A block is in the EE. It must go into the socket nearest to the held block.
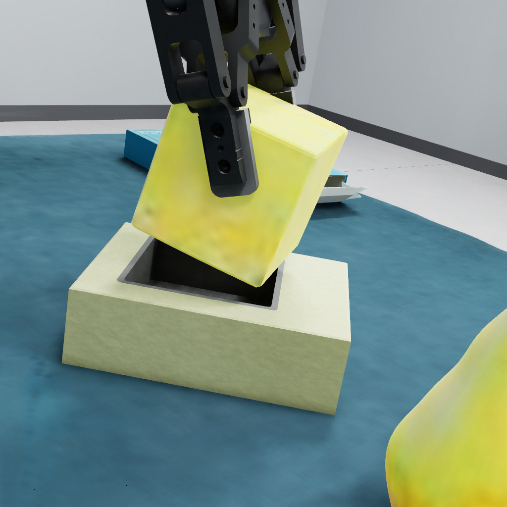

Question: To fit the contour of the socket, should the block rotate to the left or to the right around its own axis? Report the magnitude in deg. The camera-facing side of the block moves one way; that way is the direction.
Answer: 13° right
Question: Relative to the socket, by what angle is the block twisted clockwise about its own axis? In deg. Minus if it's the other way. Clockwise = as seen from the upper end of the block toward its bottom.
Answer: 13
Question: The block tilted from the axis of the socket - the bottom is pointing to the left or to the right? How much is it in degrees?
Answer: 11° left
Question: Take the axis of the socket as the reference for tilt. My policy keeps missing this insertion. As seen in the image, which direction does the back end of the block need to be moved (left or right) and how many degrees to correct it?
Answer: Left, 11 degrees
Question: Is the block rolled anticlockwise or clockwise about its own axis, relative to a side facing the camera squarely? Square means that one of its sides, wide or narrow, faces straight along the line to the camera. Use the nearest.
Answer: clockwise
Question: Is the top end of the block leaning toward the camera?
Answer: Yes
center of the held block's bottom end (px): [218, 237]
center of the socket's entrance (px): [207, 268]
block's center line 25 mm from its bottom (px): [234, 194]
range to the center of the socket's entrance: 43.0 cm
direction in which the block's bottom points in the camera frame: [-0.34, 0.85, 0.39]
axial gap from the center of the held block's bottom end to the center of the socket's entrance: 0.0179 m
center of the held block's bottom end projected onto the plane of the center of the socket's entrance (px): [213, 270]
